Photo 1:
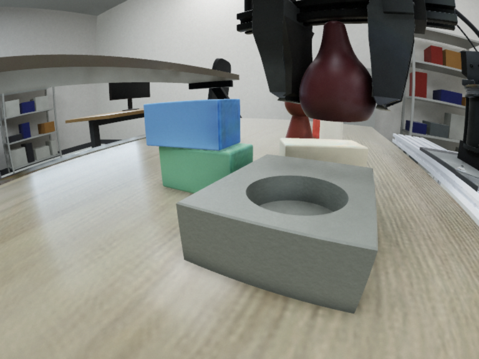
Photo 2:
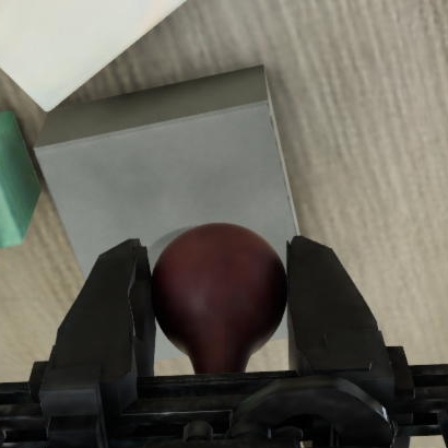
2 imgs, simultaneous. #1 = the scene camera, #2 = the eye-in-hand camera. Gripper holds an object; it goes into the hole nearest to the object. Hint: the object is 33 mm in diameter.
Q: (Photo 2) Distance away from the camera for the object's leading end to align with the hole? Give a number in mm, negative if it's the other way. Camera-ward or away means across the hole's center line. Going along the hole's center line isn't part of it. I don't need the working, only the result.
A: 26

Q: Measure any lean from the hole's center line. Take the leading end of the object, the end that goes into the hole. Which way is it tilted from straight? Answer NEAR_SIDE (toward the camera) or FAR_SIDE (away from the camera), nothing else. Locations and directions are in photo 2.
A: NEAR_SIDE

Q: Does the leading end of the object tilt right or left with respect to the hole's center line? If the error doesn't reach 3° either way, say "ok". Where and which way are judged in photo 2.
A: ok
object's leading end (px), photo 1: (337, 115)
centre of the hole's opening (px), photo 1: (297, 191)
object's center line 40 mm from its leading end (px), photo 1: (334, 22)
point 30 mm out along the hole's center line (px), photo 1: (301, 110)
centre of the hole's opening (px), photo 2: (203, 280)
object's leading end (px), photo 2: (219, 264)
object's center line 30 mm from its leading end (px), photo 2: (219, 358)
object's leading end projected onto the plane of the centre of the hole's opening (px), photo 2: (218, 206)
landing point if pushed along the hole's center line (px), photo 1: (332, 177)

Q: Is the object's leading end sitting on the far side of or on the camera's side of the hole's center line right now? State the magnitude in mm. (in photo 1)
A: far side, 22 mm

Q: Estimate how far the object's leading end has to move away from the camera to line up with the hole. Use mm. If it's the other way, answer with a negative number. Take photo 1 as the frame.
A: -22

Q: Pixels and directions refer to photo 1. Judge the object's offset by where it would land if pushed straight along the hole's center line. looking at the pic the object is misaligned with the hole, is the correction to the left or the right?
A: to the left

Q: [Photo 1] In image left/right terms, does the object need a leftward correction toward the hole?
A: Yes
